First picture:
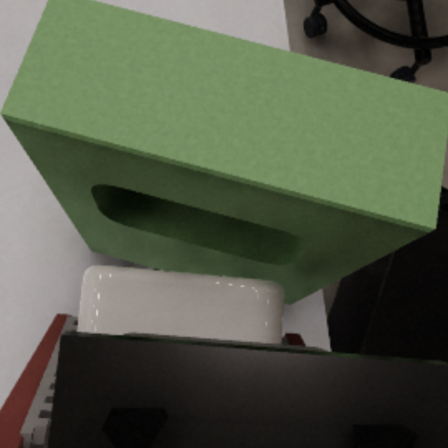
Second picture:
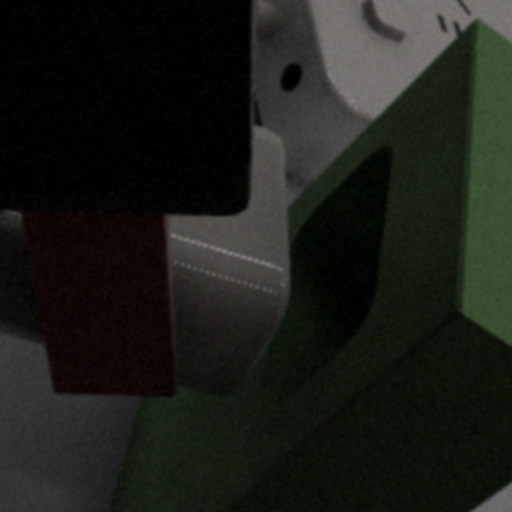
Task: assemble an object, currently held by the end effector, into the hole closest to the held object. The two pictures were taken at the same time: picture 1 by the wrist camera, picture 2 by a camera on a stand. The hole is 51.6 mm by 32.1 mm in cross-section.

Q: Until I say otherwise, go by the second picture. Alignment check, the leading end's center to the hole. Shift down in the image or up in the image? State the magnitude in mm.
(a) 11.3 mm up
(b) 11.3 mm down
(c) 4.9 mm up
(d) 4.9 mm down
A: c
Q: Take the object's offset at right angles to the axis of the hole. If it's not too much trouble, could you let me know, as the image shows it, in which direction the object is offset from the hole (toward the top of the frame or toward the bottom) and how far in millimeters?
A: Toward the bottom of the frame, 4.9 mm
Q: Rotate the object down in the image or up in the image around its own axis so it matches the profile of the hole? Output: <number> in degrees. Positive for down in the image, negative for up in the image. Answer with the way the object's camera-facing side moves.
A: 2
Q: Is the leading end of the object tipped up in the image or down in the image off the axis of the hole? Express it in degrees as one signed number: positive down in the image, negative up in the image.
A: -15
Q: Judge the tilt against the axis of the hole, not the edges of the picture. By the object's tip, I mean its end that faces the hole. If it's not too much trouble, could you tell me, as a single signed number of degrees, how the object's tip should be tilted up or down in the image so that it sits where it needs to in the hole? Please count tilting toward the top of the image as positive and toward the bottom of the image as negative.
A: -15°
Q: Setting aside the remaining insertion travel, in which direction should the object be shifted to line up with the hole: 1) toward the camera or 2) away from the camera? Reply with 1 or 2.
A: 1
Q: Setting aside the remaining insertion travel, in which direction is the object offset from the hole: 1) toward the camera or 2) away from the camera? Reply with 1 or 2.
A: 2
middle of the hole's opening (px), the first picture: (197, 228)
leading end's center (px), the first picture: (185, 272)
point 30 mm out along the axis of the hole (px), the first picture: (163, 353)
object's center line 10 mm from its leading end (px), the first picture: (182, 313)
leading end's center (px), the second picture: (259, 263)
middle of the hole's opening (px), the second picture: (327, 272)
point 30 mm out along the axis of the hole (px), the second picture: (183, 180)
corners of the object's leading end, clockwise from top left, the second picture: (288, 122), (297, 310), (228, 415), (228, 225)
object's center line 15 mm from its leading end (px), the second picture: (178, 238)
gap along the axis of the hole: 10.0 mm
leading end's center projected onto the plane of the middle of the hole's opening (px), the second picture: (305, 293)
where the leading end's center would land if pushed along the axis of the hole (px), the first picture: (196, 235)
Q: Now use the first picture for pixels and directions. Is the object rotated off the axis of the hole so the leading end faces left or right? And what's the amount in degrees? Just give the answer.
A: left, 10 deg
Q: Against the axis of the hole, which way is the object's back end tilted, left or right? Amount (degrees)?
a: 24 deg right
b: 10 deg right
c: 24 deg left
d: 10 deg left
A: b
